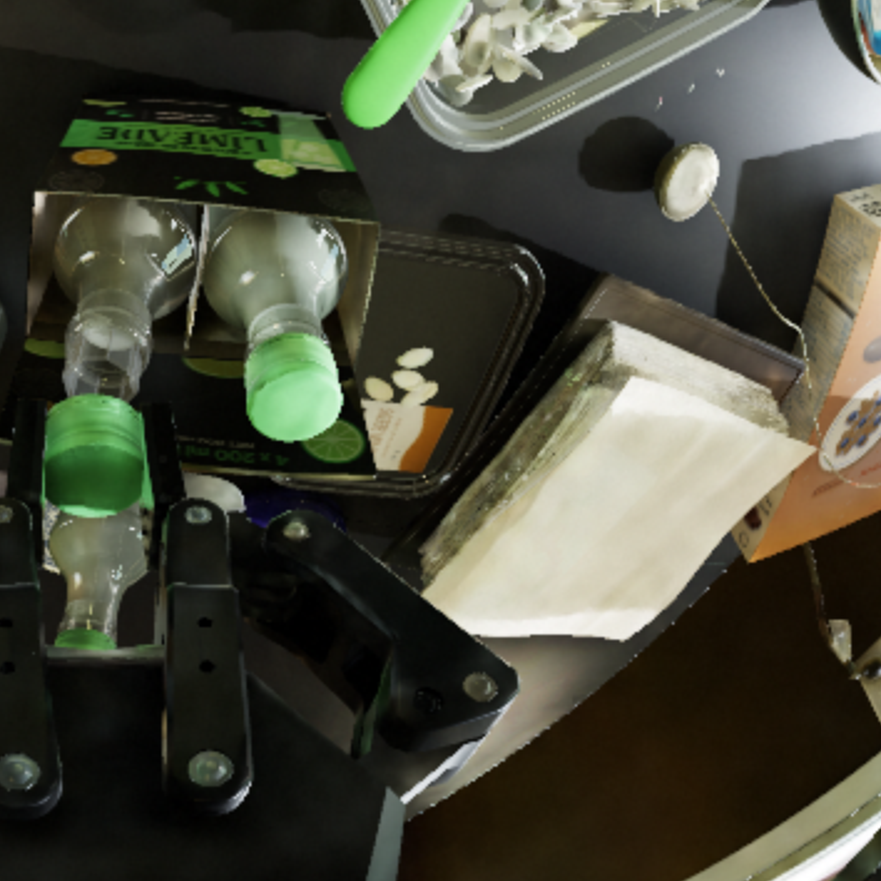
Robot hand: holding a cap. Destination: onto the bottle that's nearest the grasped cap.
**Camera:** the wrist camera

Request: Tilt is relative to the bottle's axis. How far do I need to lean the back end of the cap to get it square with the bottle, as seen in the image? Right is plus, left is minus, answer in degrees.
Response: -9°

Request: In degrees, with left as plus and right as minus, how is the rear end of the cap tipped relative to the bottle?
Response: -9°

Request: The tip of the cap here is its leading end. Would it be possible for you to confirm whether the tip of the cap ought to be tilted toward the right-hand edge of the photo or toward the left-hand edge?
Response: It ought to be tilted toward the right-hand edge.
